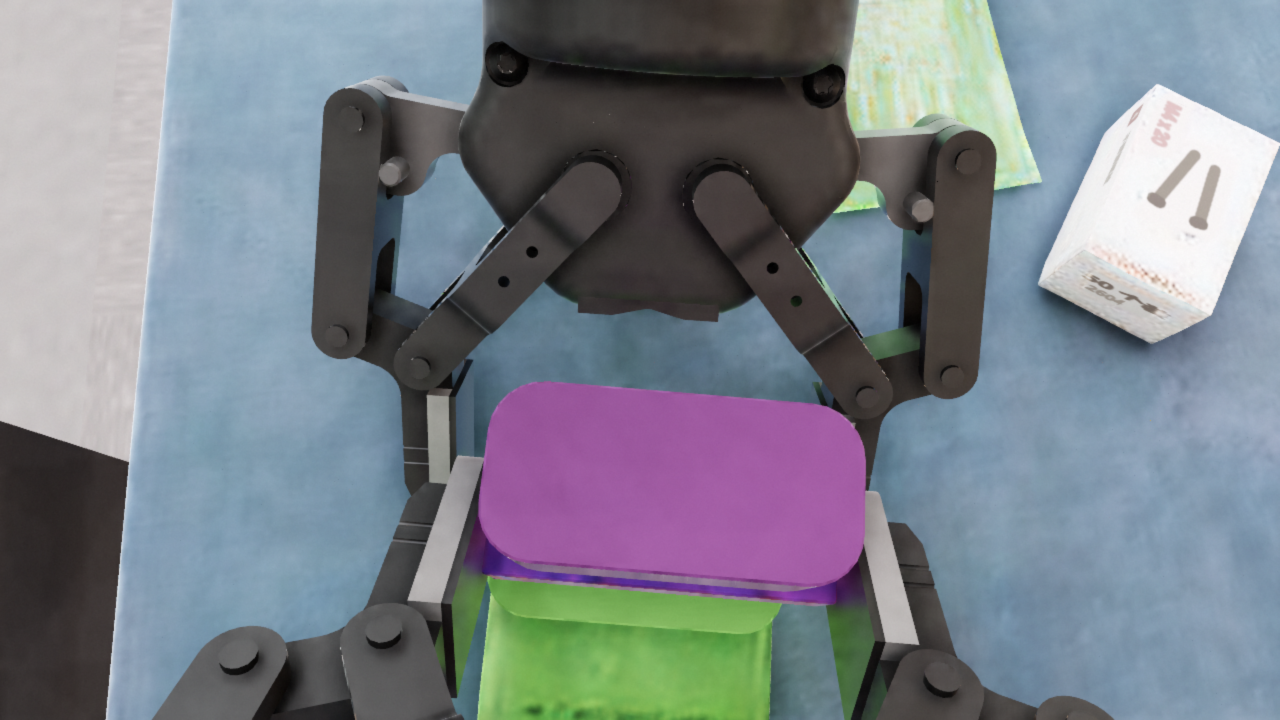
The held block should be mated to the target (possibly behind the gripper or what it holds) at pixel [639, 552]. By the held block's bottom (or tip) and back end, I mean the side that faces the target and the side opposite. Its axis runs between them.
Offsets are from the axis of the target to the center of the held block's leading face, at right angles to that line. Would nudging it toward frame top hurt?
Yes
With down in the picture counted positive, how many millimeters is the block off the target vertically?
-8 mm
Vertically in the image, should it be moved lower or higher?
Lower
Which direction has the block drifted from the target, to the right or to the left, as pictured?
It has drifted to the right.
